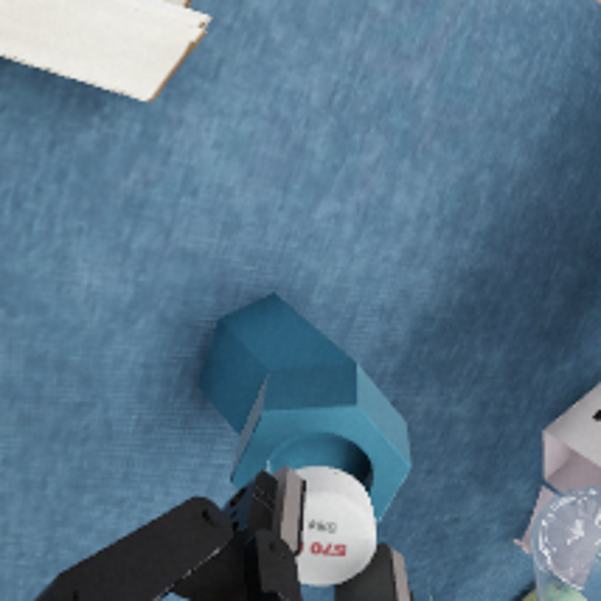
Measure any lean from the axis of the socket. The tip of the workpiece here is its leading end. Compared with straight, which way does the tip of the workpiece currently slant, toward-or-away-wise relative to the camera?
Away from the camera
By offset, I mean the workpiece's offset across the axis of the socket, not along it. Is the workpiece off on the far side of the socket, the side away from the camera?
No
